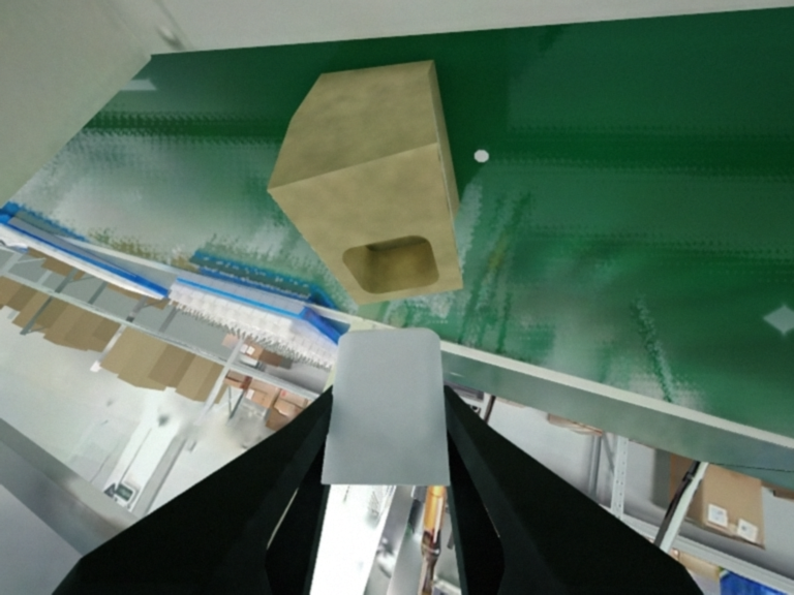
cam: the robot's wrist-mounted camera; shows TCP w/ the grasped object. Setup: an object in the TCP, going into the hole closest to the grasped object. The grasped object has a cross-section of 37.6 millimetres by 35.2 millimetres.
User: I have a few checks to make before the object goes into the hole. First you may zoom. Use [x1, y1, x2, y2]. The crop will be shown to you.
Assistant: [170, 190, 560, 580]
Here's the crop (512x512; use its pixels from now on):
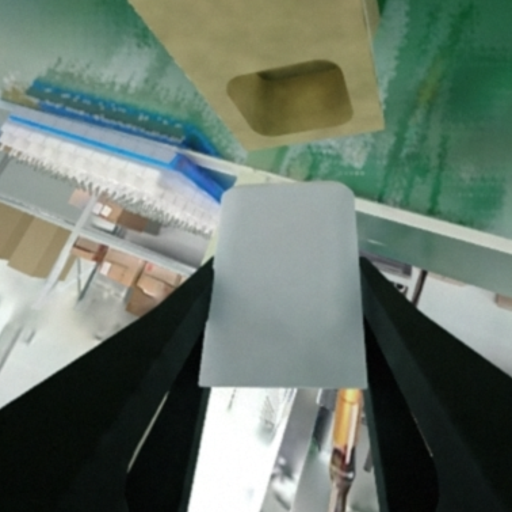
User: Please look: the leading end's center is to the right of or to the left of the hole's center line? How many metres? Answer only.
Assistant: left, 0.0003 m
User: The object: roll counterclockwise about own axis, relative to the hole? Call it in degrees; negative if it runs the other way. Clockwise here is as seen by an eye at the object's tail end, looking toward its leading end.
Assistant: -9
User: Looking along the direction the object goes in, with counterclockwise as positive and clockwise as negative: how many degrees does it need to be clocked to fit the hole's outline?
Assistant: 9°
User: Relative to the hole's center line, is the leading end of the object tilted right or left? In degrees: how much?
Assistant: right, 1°
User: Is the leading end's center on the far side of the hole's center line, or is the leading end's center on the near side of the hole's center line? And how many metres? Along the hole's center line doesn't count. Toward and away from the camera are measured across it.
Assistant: far side, 0.0050 m
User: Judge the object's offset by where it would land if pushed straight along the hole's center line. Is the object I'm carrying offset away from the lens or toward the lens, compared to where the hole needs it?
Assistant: It's offset away from the lens.
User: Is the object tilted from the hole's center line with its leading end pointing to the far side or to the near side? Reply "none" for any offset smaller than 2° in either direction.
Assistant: none
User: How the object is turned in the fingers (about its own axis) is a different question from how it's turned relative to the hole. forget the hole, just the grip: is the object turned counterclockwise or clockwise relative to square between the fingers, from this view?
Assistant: counterclockwise
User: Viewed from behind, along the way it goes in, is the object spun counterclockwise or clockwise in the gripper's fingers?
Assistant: counterclockwise
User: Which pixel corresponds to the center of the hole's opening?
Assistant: (292,103)
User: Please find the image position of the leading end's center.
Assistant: (291,204)
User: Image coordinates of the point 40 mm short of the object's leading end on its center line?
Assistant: (288,352)
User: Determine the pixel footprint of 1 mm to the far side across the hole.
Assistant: 1.8
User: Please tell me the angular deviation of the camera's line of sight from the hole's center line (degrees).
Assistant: 52°
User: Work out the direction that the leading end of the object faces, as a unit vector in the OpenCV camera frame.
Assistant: [0.01, -0.85, 0.52]
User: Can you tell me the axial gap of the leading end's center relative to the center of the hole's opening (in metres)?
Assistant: 0.0354 m
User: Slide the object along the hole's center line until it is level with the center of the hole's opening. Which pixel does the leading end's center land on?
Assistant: (291,111)
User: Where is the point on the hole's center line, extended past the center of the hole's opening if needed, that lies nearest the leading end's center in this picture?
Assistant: (292,197)
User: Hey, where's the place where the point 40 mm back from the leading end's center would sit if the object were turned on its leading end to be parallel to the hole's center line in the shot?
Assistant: (292,352)
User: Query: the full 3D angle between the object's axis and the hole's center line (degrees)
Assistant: 1°
